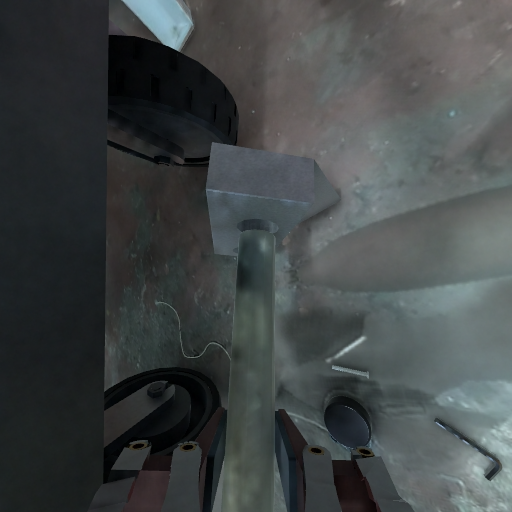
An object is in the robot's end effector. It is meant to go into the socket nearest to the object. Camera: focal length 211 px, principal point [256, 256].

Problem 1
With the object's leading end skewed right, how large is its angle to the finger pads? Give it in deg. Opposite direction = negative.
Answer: 2
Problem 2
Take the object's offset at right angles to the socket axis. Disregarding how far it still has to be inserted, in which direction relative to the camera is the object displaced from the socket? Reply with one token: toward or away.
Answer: away
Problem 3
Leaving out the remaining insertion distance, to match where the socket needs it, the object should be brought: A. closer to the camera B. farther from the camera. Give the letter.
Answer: A
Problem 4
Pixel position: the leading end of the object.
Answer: [257, 235]
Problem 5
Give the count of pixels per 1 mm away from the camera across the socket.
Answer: 0.5
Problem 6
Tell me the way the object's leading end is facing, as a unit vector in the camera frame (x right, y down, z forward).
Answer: [0.06, -0.96, 0.26]
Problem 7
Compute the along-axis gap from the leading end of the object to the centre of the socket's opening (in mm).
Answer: 3.5 mm
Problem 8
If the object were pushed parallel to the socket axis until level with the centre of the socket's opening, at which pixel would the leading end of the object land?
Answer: [257, 231]
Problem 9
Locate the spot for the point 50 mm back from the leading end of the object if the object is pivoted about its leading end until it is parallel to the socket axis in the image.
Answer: [253, 302]
